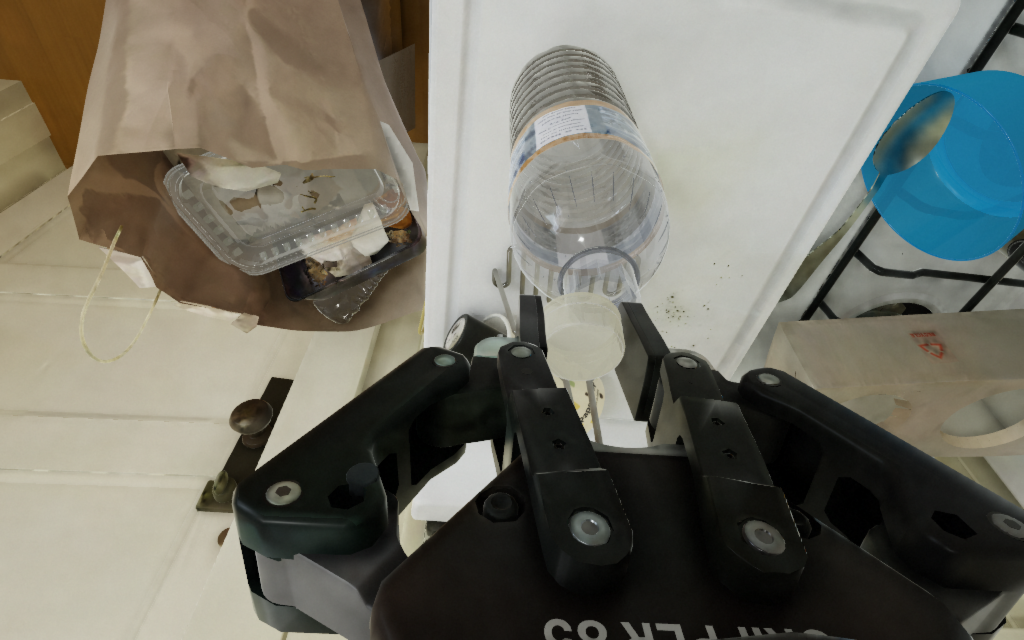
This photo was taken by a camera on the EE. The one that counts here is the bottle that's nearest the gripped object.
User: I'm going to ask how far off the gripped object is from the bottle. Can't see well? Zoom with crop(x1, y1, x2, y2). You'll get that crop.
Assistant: crop(510, 220, 690, 400)
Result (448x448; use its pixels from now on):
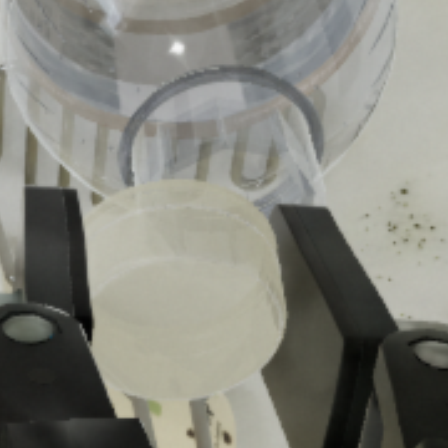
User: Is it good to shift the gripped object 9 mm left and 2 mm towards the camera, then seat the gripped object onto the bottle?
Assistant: Not yet. That move goes the wrong way. Move the gripped object 9 mm right and 2 mm towards the camera. Then push it straight on.
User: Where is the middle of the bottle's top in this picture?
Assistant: (230, 205)
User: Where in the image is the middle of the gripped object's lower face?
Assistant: (169, 260)
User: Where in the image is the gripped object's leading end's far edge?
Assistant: (183, 333)
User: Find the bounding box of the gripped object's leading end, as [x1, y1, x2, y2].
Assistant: [64, 178, 275, 334]
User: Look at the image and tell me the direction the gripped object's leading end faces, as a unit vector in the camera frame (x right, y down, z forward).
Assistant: [0.01, -0.67, 0.74]
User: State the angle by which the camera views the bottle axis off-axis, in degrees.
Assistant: 40.9°
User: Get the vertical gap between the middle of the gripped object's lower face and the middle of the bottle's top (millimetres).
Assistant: 7 mm
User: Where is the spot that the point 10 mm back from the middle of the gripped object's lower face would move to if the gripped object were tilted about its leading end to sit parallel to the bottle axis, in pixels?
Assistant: (177, 315)
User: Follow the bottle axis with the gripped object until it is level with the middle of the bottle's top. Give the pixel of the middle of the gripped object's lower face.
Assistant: (165, 226)
